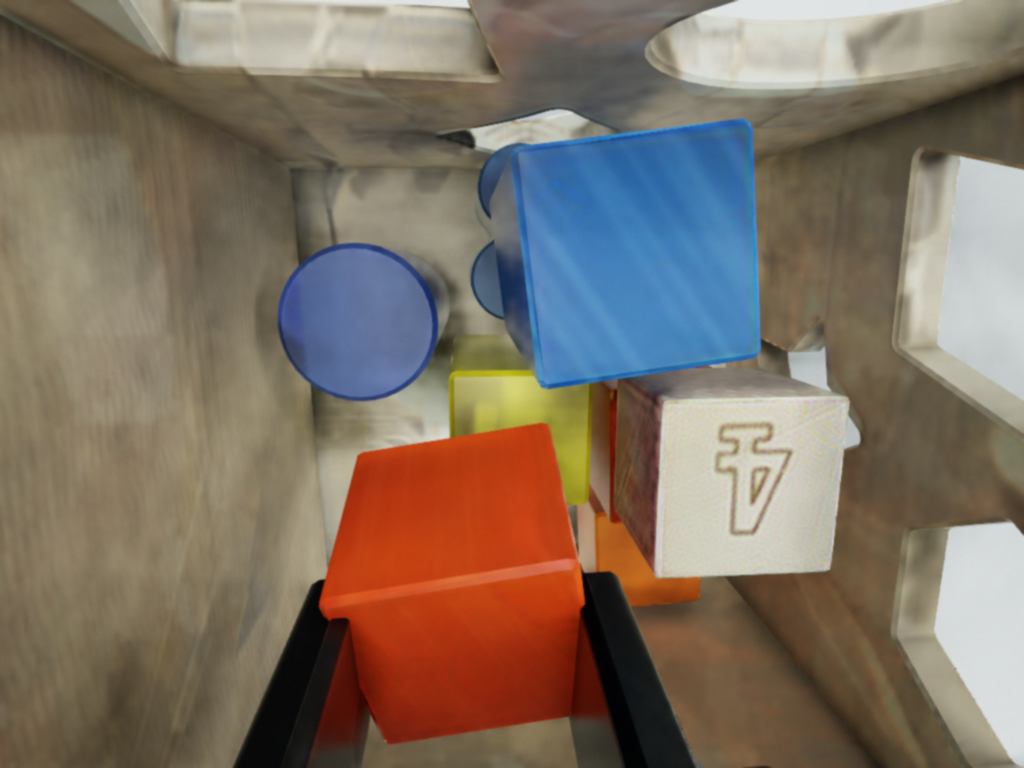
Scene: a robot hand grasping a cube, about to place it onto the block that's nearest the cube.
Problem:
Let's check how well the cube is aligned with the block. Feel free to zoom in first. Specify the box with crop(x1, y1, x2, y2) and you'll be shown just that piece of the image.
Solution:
crop(260, 290, 690, 720)
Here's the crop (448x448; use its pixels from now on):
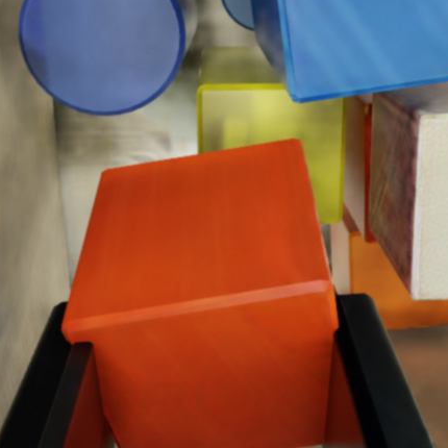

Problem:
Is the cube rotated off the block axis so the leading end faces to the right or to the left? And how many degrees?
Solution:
right, 3°

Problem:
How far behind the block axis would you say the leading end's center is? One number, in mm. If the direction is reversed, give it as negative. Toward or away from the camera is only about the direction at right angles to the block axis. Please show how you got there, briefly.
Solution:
Leading end at (218, 226), block at (272, 158)
Gap along the axis ≈ 22.6 mm
Pushed straight on, it lands at (217, 176)
Its miss has a component of 9.0 px away from the viewer
Scale that way ≈ 5.08 px/mm
Offset = 9.0 / 5.08 = 1.8 mm
Final answer: +1.8

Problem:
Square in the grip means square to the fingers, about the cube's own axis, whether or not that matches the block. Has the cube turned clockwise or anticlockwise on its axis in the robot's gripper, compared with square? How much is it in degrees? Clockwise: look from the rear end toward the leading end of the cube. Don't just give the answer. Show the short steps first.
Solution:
Across its leading end, its midline runs from (126, 241) to (311, 211)
Square in the fingers, that would run from (123, 229) to (312, 223)
So it's rolled about 10° anticlockwise
Final answer: anticlockwise, 10°

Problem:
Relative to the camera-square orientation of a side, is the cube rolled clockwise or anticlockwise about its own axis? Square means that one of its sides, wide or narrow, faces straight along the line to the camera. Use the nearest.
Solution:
anticlockwise

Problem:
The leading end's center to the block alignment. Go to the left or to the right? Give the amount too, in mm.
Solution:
right, 10.7 mm

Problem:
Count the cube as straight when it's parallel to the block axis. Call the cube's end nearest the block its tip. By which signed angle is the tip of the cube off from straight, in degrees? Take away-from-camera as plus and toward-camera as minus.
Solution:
-18°

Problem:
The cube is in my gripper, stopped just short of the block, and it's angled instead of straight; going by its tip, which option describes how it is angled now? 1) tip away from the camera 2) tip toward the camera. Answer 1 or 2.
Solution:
2

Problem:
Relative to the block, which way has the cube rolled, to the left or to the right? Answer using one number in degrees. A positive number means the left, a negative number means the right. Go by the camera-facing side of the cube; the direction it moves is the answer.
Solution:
+11

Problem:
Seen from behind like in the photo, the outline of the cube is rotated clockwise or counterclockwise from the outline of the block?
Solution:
counterclockwise
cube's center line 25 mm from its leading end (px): (220, 373)
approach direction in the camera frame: [-0.08, -0.21, 0.97]
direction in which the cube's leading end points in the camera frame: [-0.07, -0.50, 0.86]
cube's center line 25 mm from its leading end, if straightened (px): (221, 318)
